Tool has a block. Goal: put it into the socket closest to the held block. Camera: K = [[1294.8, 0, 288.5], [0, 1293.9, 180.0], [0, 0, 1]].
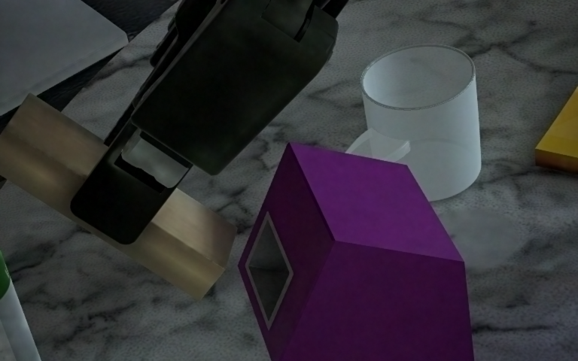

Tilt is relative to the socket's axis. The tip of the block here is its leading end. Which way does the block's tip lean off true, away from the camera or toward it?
Toward
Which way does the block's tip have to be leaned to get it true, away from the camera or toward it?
Away
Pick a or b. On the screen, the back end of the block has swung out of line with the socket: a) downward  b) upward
b
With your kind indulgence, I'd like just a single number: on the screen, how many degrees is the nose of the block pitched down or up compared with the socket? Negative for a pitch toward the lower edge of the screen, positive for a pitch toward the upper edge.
-24°
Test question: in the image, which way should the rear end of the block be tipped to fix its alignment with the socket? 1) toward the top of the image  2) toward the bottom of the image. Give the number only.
2
